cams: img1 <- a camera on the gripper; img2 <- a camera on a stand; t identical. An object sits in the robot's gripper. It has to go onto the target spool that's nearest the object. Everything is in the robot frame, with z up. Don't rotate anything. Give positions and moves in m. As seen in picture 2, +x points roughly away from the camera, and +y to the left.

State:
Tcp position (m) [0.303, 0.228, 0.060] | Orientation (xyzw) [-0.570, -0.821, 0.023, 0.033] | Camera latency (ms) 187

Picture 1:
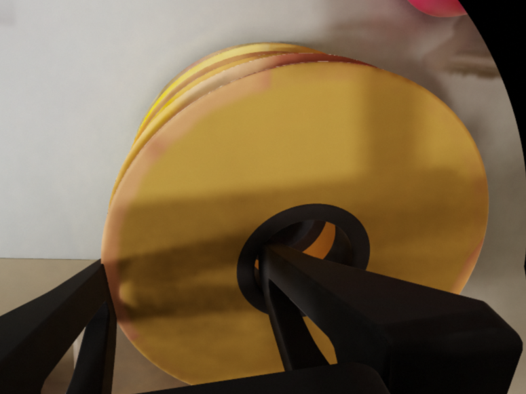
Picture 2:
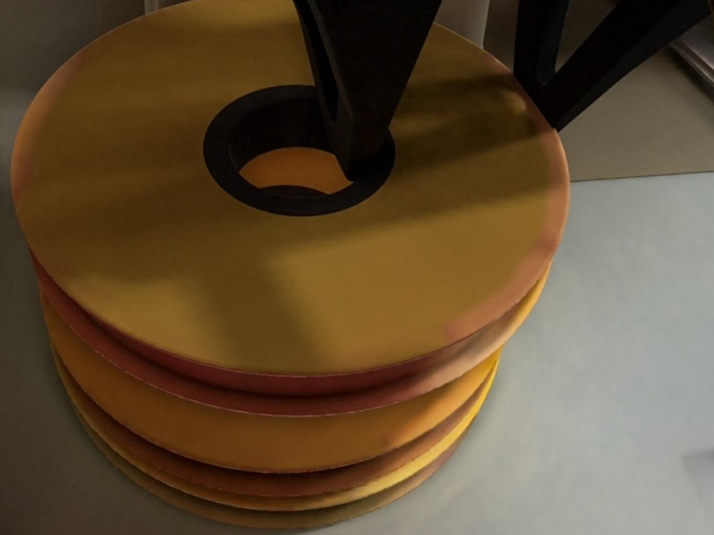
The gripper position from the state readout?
[0.303, 0.228, 0.060]
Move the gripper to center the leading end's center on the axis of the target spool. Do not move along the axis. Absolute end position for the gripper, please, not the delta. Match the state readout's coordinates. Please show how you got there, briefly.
Now at [0.303, 0.228, 0.060]
Move by [0.001, 0.002, 0.000]
x: 0.303 + 0.001 = 0.304
y: 0.228 + 0.002 = 0.230
z: 0.060 + 0.000 = 0.060
Final answer: [0.304, 0.230, 0.060]
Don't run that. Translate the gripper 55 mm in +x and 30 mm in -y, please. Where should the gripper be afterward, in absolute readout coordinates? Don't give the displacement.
[0.358, 0.198, 0.060]
